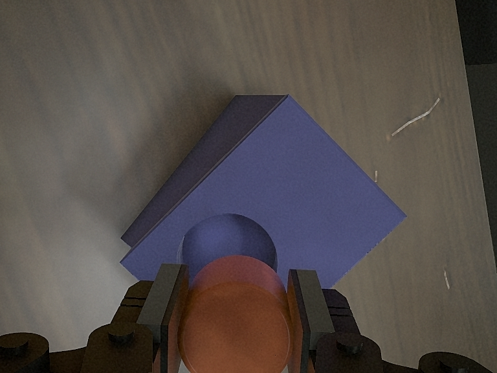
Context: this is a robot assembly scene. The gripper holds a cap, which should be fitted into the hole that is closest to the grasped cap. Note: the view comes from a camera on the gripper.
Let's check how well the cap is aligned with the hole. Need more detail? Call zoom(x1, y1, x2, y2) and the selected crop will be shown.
zoom(100, 120, 330, 350)
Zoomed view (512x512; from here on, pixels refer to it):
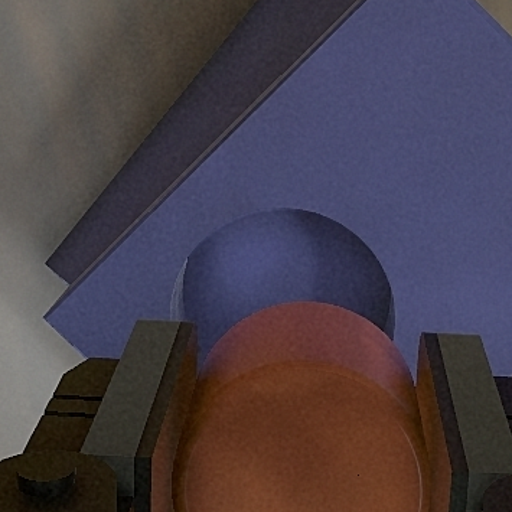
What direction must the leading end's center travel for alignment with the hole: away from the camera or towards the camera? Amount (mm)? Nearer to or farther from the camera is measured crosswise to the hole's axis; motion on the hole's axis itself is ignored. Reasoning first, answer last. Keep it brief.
Leading end at [305, 410], hole at [282, 318]
Gap along the axis ≈ 31.0 mm
Pushed straight in, it lands at [310, 339]
Its miss has a component of 17.1 px away from the camera
Scale that way ≈ 6.71 px/mm
Offset = 17.1 / 6.71 = 2.5 mm
So: Towards, 2.5 mm
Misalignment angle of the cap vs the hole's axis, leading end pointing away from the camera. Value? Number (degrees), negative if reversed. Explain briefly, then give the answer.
Leading end at [305, 410]
20 mm back along its center line: [302, 474]
If it were straight, that would be at [300, 472]
The difference has a component of 2.0 px away from the camera
At about 8.98 px/mm, that's 2.0 / 8.98 = 0.2 mm
Its back end leans asin(0.2 / 20) = 1° that way, so its leading end points towards the camera
So: -1
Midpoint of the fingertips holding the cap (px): [304, 426]
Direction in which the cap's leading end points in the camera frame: [0.00, -0.15, 0.99]
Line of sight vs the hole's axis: 15°
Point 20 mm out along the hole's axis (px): [275, 359]
